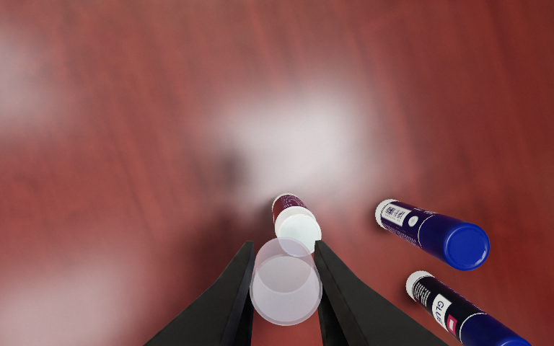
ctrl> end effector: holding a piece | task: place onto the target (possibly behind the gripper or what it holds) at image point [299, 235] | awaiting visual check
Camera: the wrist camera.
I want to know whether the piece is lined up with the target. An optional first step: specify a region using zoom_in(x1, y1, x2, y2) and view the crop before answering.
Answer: zoom_in(170, 160, 330, 320)
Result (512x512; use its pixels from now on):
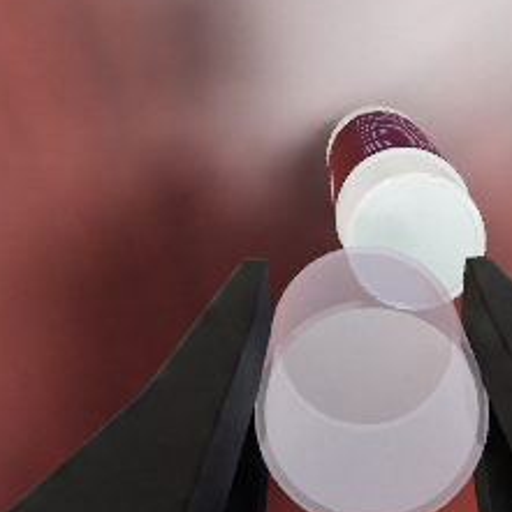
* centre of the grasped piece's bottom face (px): (365, 338)
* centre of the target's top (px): (416, 242)
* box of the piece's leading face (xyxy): [271, 245, 459, 431]
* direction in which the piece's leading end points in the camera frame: [0.00, -0.03, 1.00]
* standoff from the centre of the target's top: 26.0 mm
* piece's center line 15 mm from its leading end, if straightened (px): (373, 384)
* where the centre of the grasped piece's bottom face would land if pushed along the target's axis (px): (355, 281)

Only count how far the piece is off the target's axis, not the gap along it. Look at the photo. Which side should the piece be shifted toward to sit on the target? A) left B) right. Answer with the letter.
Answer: B

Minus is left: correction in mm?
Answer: 11.0 mm

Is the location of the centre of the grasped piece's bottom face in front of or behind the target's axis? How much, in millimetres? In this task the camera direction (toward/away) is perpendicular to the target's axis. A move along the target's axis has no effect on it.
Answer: behind, 3.2 mm

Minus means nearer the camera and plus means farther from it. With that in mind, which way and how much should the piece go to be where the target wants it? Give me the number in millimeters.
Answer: -3.2 mm

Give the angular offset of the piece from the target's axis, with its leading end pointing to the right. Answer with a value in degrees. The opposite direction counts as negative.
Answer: 2

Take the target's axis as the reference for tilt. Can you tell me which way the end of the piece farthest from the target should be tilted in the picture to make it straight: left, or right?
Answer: Right
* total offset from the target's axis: 11.5 mm
